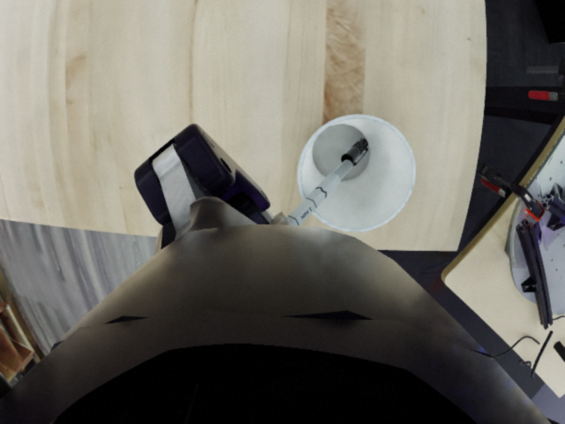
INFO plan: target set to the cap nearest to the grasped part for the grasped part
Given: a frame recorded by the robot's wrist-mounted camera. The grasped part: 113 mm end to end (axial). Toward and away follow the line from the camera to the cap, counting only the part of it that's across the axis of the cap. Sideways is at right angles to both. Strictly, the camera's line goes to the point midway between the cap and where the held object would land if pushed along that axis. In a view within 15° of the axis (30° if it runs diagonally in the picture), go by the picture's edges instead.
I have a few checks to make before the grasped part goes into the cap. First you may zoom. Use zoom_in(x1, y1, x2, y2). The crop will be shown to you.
zoom_in(280, 110, 380, 210)
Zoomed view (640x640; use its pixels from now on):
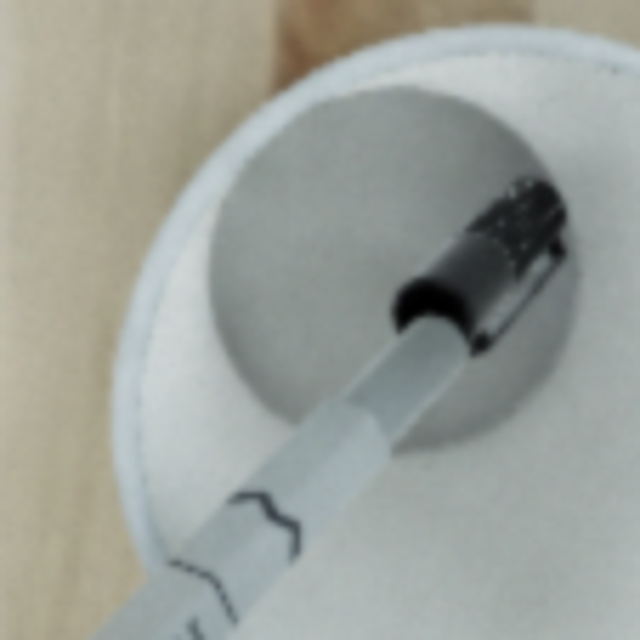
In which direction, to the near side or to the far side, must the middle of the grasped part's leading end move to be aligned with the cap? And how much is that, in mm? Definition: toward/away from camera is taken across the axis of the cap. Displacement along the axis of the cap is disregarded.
Far side, 3.4 mm
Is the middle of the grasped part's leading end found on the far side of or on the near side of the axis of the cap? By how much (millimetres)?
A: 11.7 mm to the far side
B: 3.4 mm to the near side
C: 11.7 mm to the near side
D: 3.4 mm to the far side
B
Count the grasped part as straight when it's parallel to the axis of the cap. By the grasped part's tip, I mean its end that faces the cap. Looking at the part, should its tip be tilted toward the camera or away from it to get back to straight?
away
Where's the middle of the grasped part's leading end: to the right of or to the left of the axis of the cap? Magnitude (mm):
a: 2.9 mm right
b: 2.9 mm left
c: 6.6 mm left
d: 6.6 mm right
a
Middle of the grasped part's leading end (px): (437, 346)
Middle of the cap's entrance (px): (432, 319)
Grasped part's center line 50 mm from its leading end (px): (256, 536)
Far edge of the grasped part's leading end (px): (419, 365)
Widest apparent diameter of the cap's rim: 75 px
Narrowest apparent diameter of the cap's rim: 62 px
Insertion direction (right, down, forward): [0.53, -0.52, 0.67]
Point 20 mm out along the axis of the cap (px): (377, 378)
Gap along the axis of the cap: 9.6 mm
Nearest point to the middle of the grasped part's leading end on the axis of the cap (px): (406, 346)
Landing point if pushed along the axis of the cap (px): (461, 318)
